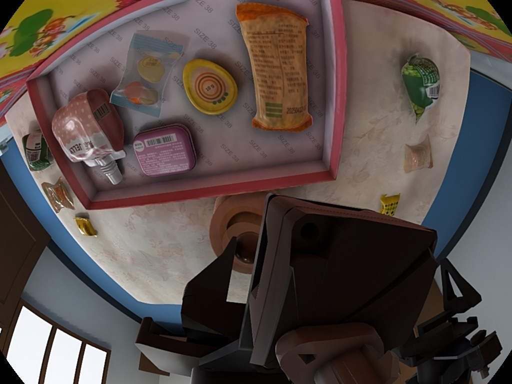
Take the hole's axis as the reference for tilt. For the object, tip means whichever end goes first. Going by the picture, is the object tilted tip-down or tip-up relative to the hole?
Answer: tip-up
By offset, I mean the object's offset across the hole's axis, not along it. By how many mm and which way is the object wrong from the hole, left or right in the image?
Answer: 3.0 mm left
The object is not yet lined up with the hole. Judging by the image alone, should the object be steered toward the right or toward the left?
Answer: Toward the right
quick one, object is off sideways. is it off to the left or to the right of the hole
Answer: to the left
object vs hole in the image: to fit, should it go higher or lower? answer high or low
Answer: high
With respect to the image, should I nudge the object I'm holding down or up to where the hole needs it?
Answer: up
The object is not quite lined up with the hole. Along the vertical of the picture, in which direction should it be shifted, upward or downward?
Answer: Upward
